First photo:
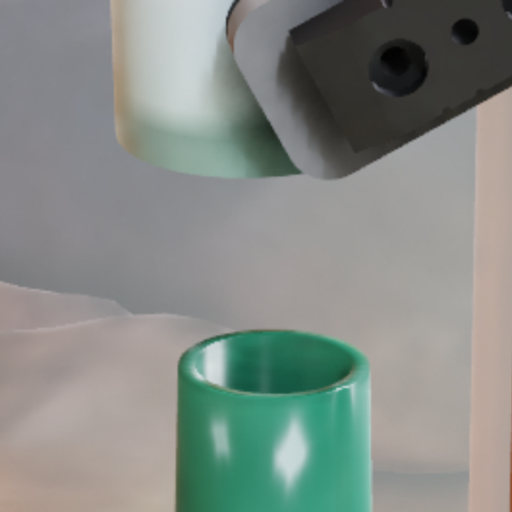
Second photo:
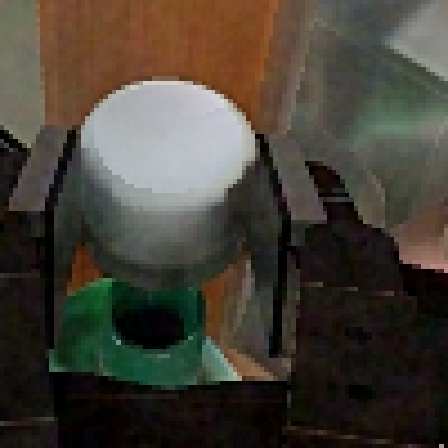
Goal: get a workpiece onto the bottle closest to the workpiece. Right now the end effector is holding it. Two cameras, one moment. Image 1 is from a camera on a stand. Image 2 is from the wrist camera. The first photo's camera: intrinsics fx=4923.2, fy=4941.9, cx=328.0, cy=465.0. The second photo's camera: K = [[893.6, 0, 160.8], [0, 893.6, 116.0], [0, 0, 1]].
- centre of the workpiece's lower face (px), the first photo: x=253, y=128
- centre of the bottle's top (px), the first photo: x=273, y=364
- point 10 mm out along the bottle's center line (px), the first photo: x=274, y=282
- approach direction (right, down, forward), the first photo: [-0.01, 0.92, 0.39]
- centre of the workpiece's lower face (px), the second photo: x=163, y=221
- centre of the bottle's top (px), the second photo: x=154, y=309
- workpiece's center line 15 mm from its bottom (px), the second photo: x=166, y=169
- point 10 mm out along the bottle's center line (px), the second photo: x=157, y=284
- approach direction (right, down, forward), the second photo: [-0.05, 0.67, 0.74]
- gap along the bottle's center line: 28.4 mm
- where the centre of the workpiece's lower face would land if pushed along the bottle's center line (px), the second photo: x=156, y=299
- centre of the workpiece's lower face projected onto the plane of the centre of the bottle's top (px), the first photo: x=253, y=364

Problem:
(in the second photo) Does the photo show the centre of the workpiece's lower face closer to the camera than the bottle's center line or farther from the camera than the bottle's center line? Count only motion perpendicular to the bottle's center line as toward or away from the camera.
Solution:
farther

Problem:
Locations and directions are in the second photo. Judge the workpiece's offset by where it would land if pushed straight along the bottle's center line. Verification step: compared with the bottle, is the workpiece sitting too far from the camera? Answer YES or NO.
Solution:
YES

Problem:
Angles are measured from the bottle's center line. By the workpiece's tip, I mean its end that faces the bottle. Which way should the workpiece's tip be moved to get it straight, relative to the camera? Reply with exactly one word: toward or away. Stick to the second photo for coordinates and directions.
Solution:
away

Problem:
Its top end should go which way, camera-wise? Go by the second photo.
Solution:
Toward the camera.

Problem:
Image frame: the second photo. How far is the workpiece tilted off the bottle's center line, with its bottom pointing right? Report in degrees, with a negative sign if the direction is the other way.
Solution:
1

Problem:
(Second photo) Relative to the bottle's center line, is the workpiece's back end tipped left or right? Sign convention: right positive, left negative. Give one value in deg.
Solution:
-1

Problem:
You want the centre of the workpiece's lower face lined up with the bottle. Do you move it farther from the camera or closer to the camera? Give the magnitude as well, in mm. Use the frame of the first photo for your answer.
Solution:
0.0 mm

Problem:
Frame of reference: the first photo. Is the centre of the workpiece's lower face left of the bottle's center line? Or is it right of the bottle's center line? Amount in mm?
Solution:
2.4 mm left
